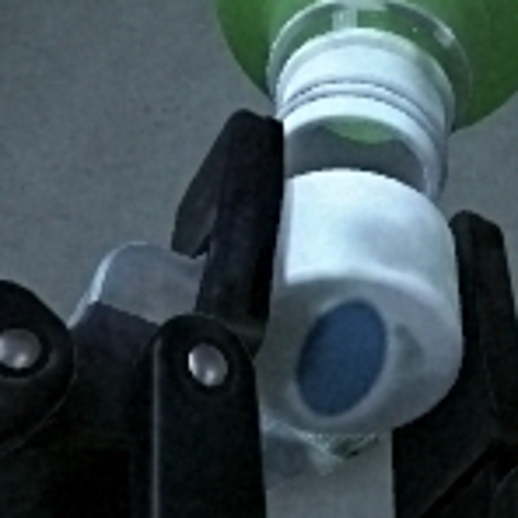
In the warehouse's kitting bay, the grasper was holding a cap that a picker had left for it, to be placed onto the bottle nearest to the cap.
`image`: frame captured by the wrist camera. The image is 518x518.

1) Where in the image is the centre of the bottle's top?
(352, 184)
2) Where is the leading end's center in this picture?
(342, 255)
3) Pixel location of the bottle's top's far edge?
(342, 248)
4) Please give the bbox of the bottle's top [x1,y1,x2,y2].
[266, 114, 440, 249]
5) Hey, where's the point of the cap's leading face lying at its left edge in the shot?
(230, 245)
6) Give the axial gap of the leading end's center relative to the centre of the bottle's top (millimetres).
16.7 mm
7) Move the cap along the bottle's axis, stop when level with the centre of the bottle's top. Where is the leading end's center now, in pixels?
(354, 171)
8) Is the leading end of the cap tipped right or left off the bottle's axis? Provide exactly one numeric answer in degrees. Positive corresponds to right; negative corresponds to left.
-6
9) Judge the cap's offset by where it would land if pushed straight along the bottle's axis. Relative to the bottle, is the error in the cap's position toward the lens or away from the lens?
Toward the lens
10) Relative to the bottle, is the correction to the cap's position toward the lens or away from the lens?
Away from the lens
